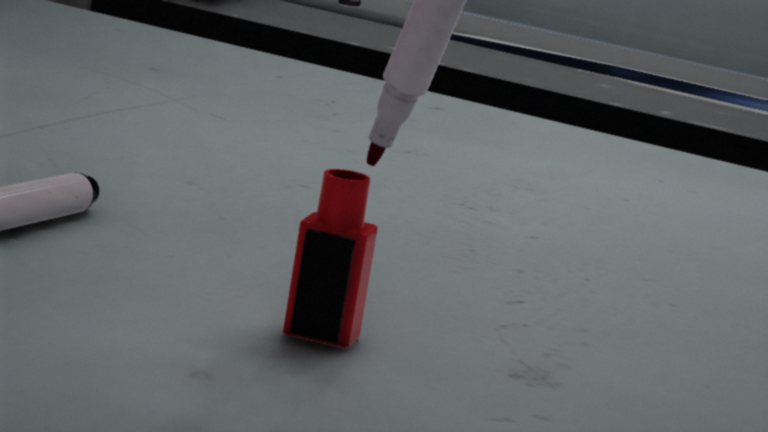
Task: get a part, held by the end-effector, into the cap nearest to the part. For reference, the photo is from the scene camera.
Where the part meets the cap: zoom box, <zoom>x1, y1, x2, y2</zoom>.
<zoom>250, 50, 460, 260</zoom>
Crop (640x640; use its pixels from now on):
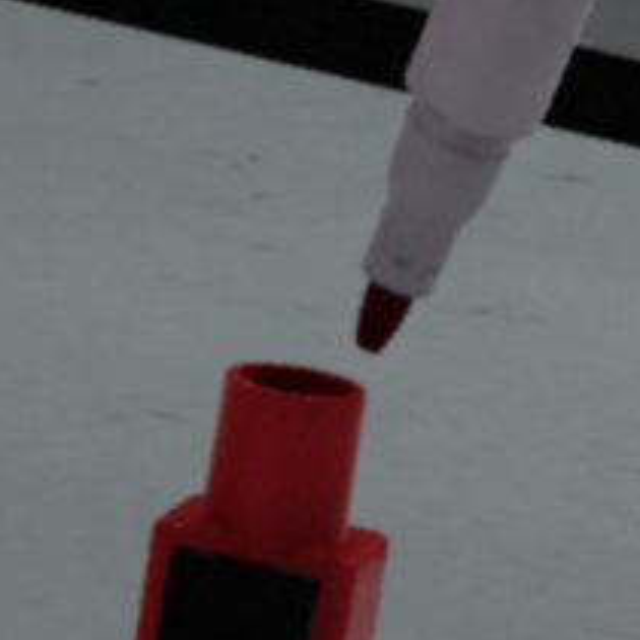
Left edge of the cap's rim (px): (239,371)
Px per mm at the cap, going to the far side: 3.4
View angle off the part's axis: 67°
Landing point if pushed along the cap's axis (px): (360,384)
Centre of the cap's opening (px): (296,380)
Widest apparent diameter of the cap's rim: 115 px
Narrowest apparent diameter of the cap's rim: 25 px
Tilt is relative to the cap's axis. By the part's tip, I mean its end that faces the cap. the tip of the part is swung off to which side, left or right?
left
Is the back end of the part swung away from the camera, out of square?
No
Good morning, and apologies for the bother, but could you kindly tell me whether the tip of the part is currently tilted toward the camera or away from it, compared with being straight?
Away
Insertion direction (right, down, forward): [-0.16, 0.96, 0.24]
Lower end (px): (366,348)
